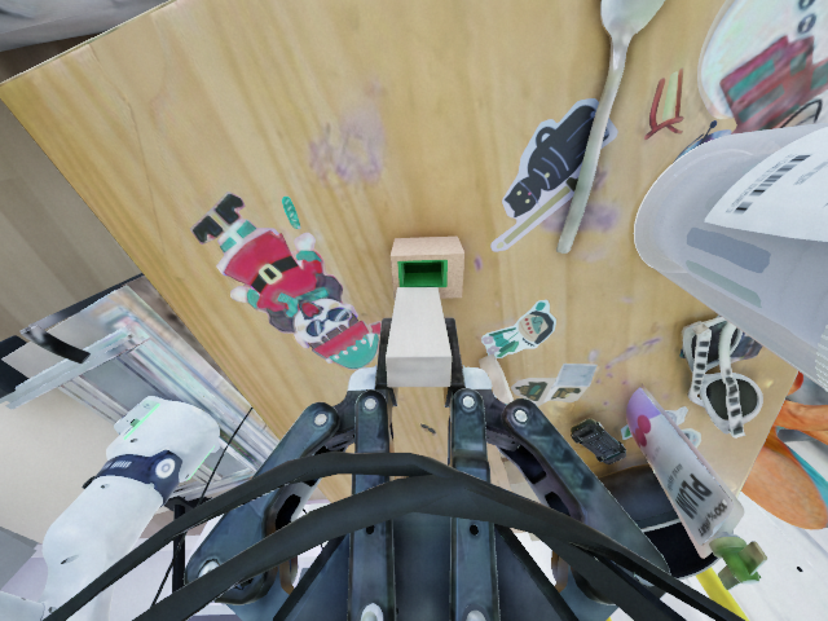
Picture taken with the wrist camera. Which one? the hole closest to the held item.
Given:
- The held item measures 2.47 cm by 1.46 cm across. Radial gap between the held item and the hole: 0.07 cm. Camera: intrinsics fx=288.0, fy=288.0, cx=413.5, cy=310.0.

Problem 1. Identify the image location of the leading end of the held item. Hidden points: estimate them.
(417, 298)
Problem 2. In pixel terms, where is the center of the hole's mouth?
(422, 274)
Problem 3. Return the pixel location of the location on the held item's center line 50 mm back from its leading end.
(418, 338)
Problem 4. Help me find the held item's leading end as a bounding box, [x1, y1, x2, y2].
[397, 286, 437, 309]
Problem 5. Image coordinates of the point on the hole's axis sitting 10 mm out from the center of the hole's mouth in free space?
(423, 281)
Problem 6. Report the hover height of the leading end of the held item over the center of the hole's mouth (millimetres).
7.7 mm
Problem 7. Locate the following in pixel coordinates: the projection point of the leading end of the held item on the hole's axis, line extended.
(423, 279)
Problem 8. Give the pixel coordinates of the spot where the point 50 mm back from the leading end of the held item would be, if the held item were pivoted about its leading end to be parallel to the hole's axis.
(417, 347)
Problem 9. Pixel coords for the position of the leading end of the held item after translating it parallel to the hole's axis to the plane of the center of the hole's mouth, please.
(417, 292)
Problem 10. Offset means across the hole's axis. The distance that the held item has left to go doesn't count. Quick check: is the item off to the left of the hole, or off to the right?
It's off to the left.
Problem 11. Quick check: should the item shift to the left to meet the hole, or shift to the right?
It should shift to the right.
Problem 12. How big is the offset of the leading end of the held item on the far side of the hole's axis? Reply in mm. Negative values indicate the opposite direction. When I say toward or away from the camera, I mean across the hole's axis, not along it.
12.5
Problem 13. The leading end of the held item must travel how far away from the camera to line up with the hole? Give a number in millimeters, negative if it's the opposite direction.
-12.5
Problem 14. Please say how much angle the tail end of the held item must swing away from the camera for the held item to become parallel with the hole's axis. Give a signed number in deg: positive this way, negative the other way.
6
